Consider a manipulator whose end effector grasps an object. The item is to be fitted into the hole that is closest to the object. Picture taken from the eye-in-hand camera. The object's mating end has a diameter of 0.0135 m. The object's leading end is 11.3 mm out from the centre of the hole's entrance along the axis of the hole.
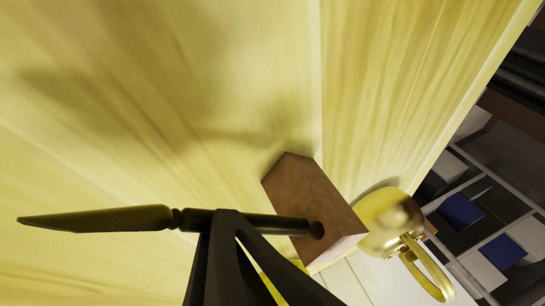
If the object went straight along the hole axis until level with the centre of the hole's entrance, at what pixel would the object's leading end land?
[312, 225]

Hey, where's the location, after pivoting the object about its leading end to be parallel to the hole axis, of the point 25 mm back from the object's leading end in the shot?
[279, 228]

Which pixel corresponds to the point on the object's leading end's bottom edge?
[303, 236]

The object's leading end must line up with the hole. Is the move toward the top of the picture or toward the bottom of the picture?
Down

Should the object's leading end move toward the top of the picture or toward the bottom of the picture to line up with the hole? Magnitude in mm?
3.5 mm down

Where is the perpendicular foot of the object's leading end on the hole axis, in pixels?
[307, 231]

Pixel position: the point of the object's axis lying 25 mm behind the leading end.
[279, 225]

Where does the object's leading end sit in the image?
[302, 226]

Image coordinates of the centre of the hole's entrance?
[316, 230]

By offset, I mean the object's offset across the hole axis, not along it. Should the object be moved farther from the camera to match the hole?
No

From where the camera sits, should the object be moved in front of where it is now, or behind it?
in front
